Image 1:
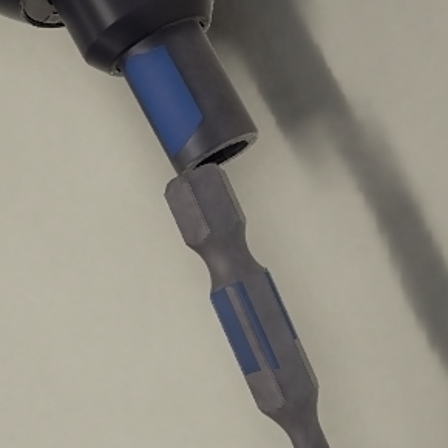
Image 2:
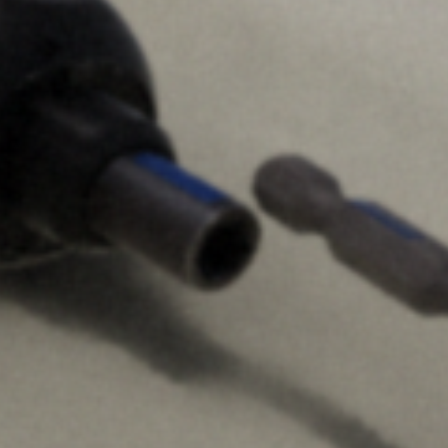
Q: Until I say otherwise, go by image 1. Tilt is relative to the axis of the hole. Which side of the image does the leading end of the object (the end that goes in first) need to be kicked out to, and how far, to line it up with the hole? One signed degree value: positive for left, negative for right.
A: 5°
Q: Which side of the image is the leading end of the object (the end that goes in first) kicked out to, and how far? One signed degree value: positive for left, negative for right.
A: -5°
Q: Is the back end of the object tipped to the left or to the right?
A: left
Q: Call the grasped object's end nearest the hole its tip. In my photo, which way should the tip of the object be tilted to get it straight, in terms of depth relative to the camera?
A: Away from the camera
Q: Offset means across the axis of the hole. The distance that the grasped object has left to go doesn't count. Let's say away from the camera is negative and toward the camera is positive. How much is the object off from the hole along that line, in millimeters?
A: +8.5 mm
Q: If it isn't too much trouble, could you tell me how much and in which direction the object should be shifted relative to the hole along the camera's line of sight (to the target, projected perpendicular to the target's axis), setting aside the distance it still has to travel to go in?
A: 8.5 mm away from the camera
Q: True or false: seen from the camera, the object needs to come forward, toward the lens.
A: False
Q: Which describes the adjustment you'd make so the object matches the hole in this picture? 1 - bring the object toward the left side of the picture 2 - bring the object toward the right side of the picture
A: 2
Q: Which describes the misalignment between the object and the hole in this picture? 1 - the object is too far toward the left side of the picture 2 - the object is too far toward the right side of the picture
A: 1
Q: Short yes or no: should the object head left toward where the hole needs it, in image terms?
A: No
